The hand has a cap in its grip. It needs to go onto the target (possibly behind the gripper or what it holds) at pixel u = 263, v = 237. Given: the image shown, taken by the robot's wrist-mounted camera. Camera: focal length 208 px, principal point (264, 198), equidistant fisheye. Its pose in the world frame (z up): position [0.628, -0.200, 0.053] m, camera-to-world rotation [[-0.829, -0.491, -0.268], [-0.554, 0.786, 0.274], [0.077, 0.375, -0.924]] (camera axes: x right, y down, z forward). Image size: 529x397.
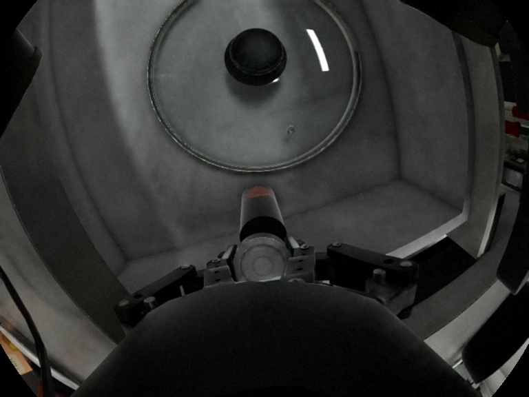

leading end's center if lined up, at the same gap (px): (266, 258)
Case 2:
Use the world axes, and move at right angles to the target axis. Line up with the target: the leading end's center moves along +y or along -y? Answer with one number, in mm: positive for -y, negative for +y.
2
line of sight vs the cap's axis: 21°
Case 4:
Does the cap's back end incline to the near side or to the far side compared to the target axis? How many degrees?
19° to the near side
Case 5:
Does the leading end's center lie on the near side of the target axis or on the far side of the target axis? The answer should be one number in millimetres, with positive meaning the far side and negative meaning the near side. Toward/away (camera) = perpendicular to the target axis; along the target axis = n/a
0
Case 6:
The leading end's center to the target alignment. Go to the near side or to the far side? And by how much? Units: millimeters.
0 mm
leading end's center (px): (262, 259)
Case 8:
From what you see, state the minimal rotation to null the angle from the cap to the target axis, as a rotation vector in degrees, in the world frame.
[-14, -13, 0]
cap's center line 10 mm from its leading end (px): (262, 264)
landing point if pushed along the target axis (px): (260, 237)
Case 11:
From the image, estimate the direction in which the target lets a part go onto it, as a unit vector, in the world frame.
[0.00, 0.00, -1.00]
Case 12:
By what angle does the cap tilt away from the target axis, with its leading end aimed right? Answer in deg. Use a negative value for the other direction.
1
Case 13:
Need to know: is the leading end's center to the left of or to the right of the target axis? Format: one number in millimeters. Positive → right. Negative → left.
-3
